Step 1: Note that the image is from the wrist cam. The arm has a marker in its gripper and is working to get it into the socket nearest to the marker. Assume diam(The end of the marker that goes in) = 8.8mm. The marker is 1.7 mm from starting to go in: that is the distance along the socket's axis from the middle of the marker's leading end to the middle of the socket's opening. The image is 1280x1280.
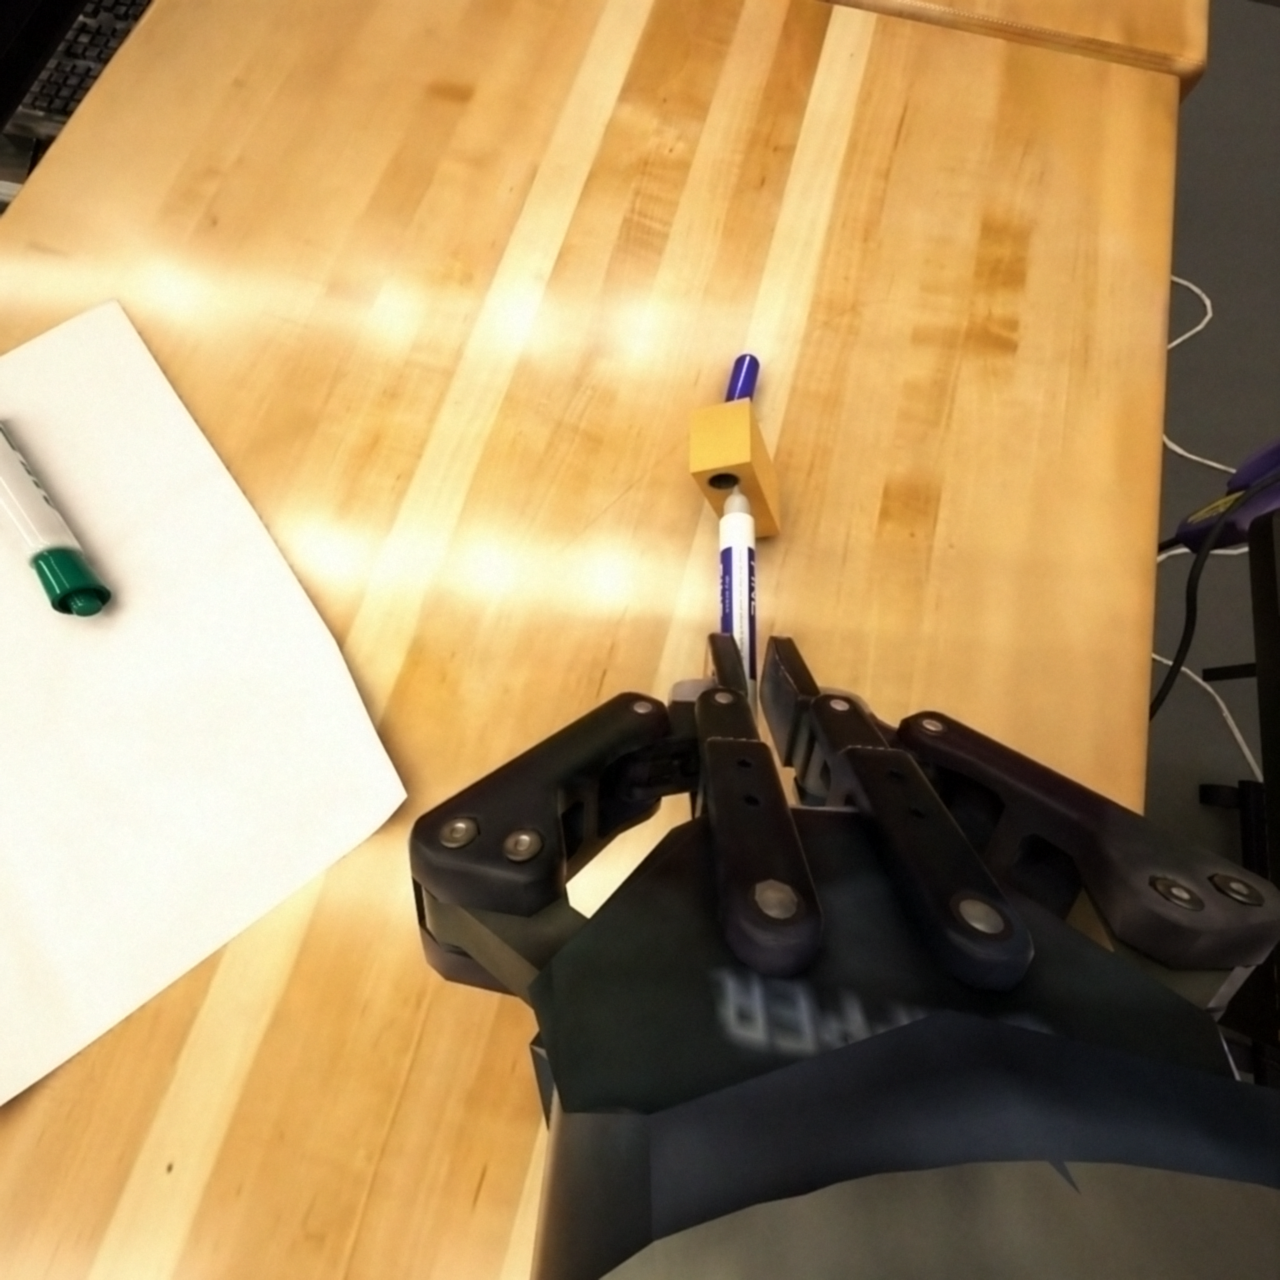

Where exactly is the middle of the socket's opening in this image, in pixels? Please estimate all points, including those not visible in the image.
(723, 481)
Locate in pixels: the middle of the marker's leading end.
(736, 485)
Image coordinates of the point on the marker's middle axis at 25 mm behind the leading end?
(737, 548)
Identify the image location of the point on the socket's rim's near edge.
(723, 473)
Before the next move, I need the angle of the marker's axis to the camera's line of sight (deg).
56
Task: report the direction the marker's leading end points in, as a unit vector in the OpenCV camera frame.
[0.04, -0.95, 0.32]
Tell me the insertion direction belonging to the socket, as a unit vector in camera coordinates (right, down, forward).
[0.03, -0.97, 0.24]
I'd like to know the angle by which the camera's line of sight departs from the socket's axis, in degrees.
60
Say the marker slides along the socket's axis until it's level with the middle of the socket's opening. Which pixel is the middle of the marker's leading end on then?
(736, 481)
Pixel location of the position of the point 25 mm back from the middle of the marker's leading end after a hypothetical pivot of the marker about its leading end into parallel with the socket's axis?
(737, 550)
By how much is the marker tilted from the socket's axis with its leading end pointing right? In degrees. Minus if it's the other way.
0
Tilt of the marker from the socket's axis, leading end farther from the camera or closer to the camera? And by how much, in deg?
5° farther
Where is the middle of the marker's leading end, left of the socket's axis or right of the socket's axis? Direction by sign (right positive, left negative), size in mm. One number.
5
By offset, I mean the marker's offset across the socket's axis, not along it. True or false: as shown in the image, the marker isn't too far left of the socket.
True
